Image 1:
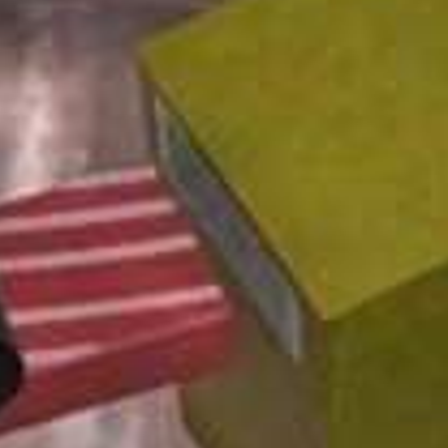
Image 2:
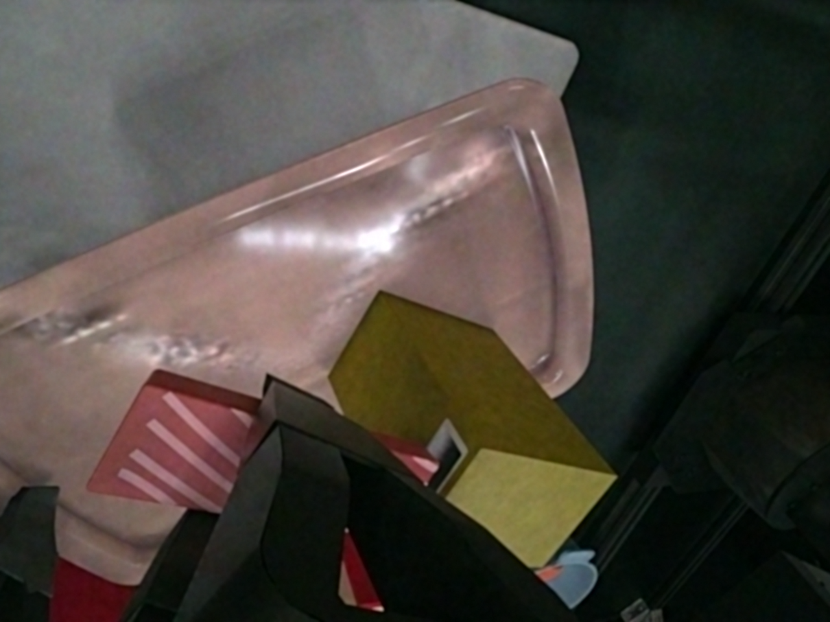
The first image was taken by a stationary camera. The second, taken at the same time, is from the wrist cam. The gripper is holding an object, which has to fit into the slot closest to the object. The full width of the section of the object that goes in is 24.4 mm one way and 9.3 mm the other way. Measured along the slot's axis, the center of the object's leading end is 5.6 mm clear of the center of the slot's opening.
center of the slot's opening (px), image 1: x=227, y=228
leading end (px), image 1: x=195, y=260
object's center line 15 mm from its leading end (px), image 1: x=59, y=304
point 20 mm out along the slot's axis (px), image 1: x=60, y=310
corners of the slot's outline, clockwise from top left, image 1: x=163, y=109, x=288, y=289, x=291, y=348, x=170, y=172
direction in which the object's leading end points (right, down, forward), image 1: [0.94, -0.32, 0.13]
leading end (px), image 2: x=409, y=490
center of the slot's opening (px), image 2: x=428, y=475
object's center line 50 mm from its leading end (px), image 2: x=247, y=455
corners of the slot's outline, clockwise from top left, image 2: x=444, y=425, x=462, y=454, x=411, y=526, x=396, y=494
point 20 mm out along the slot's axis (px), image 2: x=367, y=465
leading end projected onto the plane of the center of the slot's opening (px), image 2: x=425, y=493
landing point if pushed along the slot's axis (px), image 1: x=242, y=237

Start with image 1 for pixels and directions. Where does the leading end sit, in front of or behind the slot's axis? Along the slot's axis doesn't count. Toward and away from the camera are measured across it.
in front

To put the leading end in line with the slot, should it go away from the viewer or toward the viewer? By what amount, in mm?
away, 4.4 mm

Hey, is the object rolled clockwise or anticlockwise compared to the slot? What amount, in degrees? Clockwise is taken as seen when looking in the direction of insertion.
anticlockwise, 9.3°

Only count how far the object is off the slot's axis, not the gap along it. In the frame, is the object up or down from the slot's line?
It's down from the line in the frame.

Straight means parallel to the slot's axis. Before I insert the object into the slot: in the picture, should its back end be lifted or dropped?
Dropped

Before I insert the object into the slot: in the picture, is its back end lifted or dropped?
Lifted

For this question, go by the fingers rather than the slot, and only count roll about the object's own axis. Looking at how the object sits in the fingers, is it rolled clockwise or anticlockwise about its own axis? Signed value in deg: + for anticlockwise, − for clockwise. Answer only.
13.1

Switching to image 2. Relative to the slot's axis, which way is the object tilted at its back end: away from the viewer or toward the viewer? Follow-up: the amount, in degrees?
toward, 7.6°
